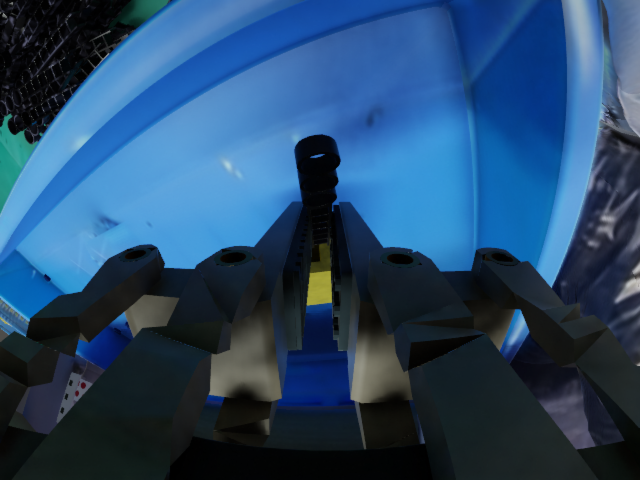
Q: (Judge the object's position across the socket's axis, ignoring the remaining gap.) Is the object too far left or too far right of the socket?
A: right
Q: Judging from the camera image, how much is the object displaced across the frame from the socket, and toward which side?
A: 6.6 mm toward the right
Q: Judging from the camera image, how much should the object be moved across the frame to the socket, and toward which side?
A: 6.6 mm toward the left
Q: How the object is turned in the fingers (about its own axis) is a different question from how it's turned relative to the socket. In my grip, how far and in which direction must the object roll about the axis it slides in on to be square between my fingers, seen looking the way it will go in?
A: 10° clockwise
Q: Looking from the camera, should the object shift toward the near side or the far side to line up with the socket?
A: Near side
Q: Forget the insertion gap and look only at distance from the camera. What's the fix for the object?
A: Move it toward the camera.
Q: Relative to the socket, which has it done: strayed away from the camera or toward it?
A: away
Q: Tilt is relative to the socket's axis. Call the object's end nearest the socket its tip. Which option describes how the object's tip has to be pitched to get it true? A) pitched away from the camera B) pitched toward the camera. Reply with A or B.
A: B
